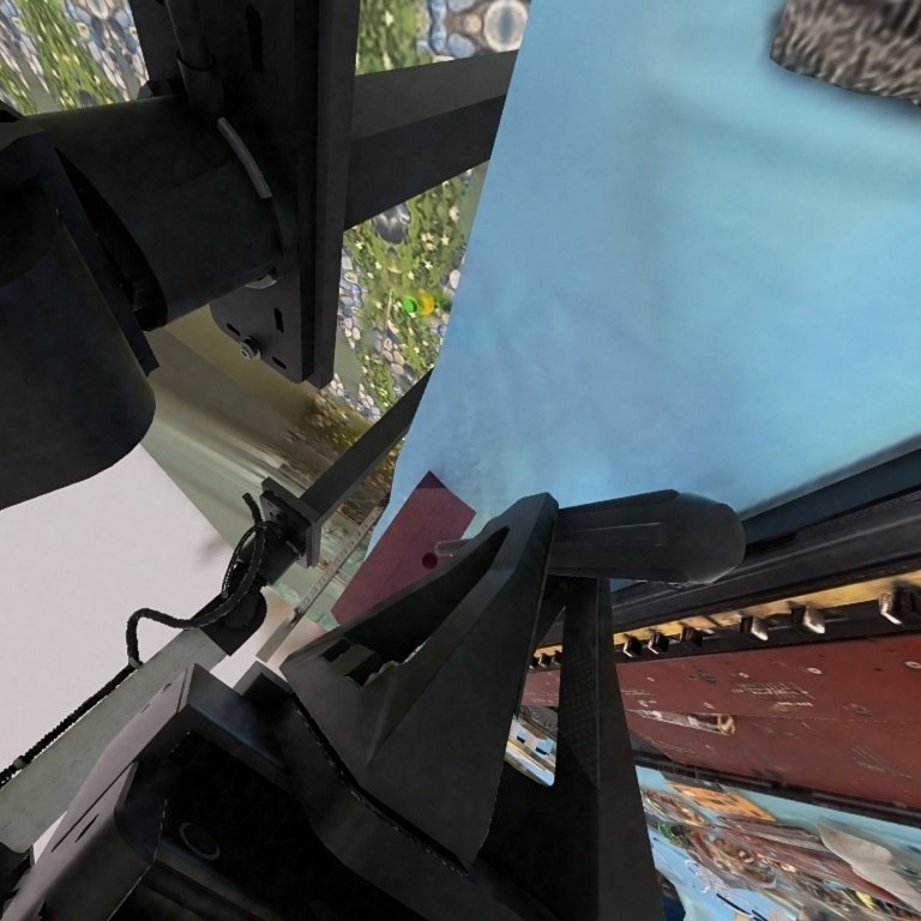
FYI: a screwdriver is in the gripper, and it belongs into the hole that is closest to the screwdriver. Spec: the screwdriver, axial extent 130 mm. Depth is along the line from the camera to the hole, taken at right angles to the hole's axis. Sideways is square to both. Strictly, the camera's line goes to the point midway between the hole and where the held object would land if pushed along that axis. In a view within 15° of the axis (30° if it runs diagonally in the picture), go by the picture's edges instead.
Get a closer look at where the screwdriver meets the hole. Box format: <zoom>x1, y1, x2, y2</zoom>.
<zoom>390, 490, 510, 610</zoom>
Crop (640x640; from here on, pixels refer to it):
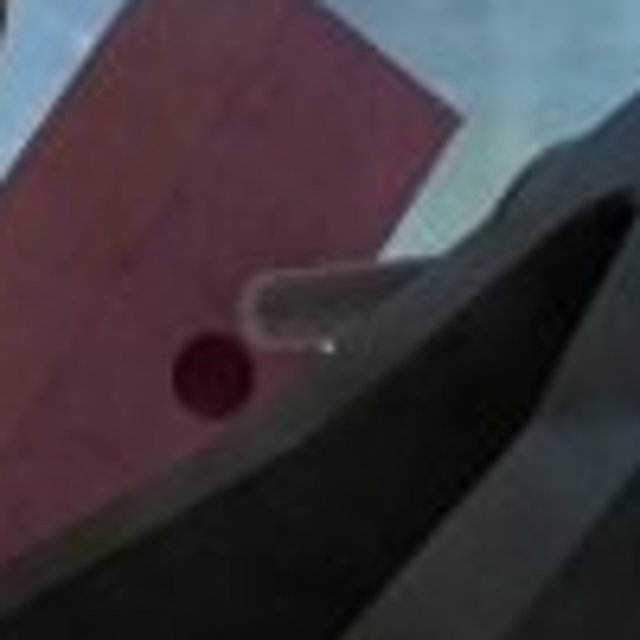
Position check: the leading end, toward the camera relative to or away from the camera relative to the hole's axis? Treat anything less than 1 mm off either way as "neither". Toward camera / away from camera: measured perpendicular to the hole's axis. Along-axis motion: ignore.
Toward
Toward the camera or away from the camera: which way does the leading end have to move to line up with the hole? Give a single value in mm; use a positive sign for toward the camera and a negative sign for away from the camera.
-7
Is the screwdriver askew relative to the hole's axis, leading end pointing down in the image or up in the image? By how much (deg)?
Down, 8°
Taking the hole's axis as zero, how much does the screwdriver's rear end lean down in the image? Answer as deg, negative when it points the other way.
-8
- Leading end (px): (265, 310)
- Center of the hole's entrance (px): (214, 375)
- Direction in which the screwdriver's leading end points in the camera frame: [-0.47, 0.21, 0.85]
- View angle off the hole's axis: 25°
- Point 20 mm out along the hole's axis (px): (302, 411)
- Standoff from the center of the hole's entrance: 20 mm
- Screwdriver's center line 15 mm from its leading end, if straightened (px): (340, 334)
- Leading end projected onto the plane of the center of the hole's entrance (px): (180, 283)
